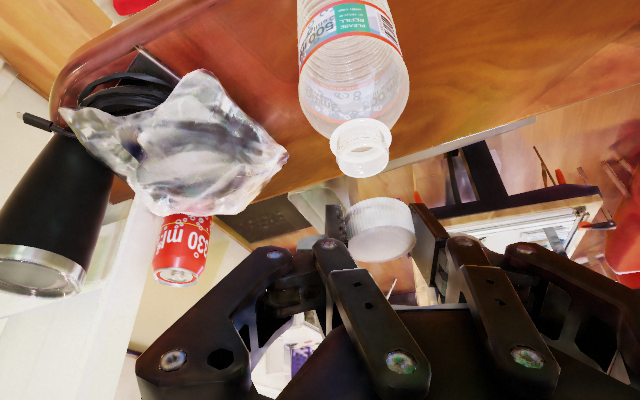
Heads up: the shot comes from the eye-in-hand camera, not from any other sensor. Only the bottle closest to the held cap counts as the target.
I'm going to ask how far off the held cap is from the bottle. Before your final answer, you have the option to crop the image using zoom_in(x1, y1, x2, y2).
zoom_in(290, 100, 460, 270)
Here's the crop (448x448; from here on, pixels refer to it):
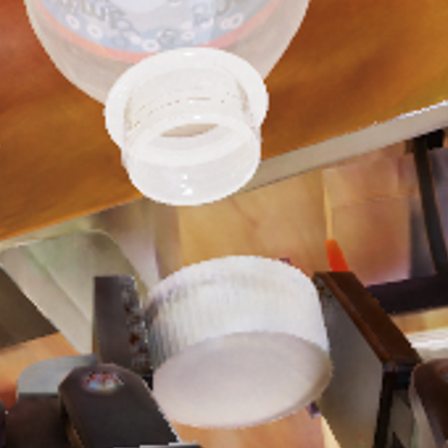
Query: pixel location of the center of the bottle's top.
(193, 164)
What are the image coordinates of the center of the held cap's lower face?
(226, 311)
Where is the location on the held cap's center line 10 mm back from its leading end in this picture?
(235, 360)
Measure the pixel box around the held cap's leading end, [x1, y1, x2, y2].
[137, 253, 317, 361]
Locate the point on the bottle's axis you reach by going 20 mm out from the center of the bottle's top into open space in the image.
(205, 248)
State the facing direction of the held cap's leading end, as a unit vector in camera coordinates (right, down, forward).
[-0.05, -0.77, 0.64]
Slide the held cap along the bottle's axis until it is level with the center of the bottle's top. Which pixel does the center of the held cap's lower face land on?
(204, 161)
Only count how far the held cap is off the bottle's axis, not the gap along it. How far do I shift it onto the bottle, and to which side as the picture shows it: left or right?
2.0 mm to the left
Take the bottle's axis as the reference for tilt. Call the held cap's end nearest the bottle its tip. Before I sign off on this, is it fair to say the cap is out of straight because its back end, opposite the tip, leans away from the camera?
No
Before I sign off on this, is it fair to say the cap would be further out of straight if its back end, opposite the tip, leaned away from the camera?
No
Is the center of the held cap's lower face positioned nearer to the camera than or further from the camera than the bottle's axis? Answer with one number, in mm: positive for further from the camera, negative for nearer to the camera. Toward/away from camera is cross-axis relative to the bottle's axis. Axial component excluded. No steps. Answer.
-0.4
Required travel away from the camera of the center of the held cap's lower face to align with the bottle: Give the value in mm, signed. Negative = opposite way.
0.4
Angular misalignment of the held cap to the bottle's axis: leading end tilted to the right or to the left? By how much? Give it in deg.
Left, 2°
